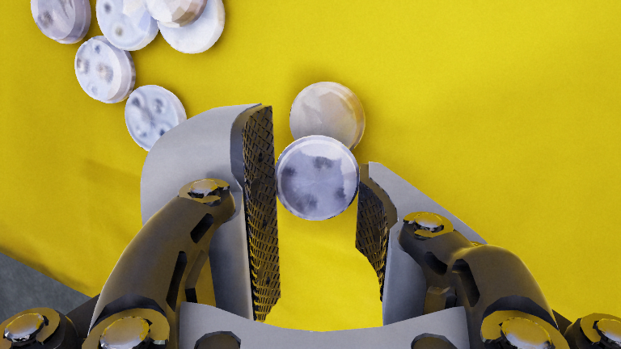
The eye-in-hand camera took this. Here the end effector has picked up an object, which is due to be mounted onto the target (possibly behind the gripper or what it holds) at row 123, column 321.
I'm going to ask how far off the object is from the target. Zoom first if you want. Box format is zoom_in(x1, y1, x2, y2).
zoom_in(210, 40, 430, 260)
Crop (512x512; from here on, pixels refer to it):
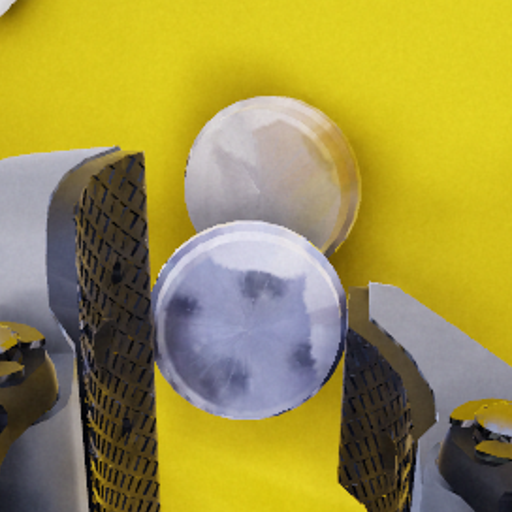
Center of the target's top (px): (260, 193)
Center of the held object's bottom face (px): (247, 318)
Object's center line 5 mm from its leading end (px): (248, 327)
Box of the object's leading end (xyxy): [148, 220, 345, 412]
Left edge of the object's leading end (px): (147, 317)
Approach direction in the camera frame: [0.35, -0.26, 0.90]
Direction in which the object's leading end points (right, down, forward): [-0.02, -0.23, 0.97]
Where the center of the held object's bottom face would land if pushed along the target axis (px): (278, 294)
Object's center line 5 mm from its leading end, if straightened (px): (233, 329)
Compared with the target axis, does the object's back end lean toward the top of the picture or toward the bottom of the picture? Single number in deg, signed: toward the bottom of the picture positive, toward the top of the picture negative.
-2.7
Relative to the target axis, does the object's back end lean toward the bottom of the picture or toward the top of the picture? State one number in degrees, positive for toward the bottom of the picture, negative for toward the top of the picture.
-2.7
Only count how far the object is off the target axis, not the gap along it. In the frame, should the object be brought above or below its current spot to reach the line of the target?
Above
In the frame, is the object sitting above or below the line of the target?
Below
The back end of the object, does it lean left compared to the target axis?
No
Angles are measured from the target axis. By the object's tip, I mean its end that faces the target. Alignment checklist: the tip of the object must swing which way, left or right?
right
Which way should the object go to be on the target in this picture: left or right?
left
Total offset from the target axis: 14.6 mm
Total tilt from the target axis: 22.1°
